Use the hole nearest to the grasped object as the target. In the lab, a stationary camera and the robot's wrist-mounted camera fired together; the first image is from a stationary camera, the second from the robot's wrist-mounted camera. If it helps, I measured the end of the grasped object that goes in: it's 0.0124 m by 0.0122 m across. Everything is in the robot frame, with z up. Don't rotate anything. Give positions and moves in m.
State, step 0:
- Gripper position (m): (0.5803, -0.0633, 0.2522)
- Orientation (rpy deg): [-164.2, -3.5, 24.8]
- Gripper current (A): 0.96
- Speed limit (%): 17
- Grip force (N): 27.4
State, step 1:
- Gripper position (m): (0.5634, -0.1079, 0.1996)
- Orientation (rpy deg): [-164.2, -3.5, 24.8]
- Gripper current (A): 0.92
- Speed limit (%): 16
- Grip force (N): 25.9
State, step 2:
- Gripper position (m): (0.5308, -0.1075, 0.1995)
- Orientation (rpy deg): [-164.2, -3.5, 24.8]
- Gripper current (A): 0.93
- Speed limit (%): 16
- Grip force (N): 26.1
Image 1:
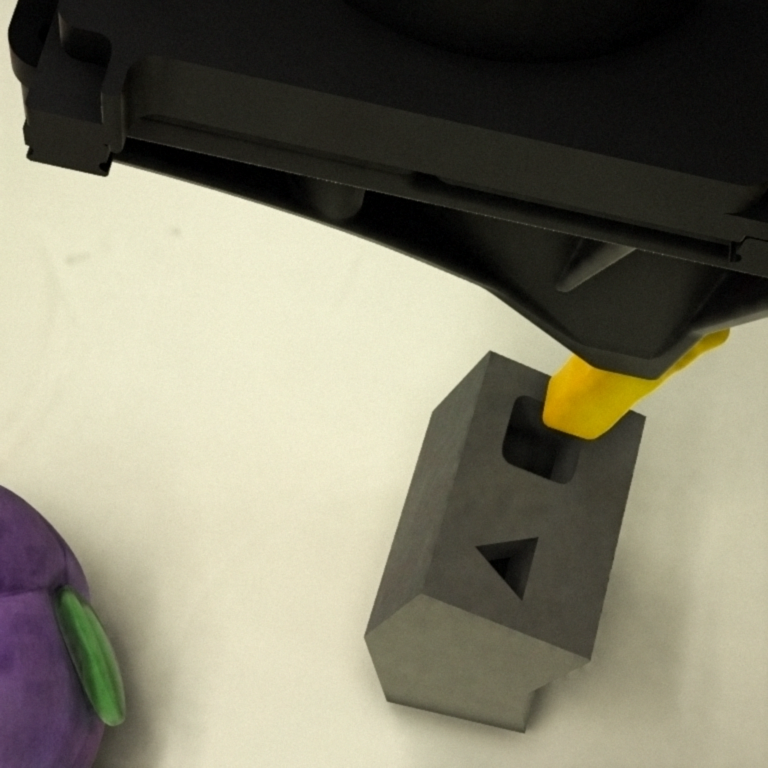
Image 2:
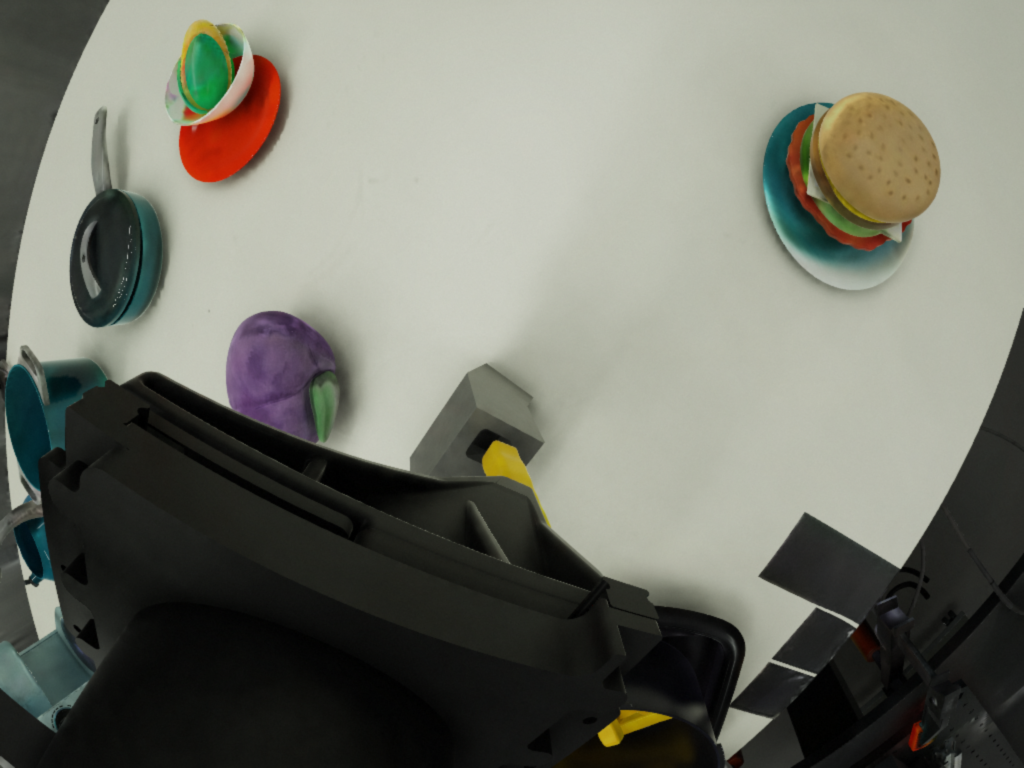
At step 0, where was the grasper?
(0.5803, -0.0633, 0.2522)
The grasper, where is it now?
(0.5308, -0.1075, 0.1995)
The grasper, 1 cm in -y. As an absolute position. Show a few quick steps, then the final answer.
Now at (0.5308, -0.1075, 0.1995)
Move by (0.0000, -0.0100, 0.0000)
x: 0.5308 + 0.0000 = 0.5308
y: -0.1075 - 0.0100 = -0.1175
z: 0.1995 + 0.0000 = 0.1995
So: (0.5308, -0.1175, 0.1995)
